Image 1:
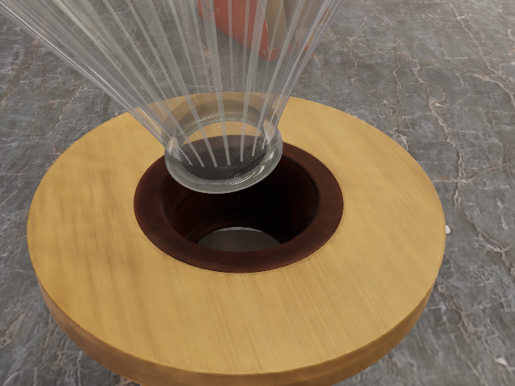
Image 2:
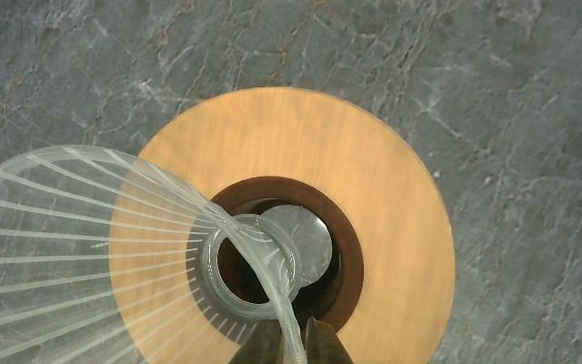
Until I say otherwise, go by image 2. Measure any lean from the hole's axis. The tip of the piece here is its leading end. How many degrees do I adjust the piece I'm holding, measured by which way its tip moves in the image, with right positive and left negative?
-9.9°
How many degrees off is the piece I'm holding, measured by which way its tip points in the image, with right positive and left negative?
9.9°
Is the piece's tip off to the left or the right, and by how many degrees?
The right, 9.9°
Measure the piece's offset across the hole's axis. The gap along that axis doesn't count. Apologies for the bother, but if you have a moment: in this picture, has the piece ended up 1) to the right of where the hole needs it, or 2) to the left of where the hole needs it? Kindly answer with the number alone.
2
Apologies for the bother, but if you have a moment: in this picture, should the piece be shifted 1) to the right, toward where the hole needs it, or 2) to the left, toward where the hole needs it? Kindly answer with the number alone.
1
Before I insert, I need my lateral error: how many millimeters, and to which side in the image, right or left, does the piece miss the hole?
3 mm, left
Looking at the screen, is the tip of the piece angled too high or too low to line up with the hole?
Too high
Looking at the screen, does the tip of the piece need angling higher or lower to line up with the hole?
Lower
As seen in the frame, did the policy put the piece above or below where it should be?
Above
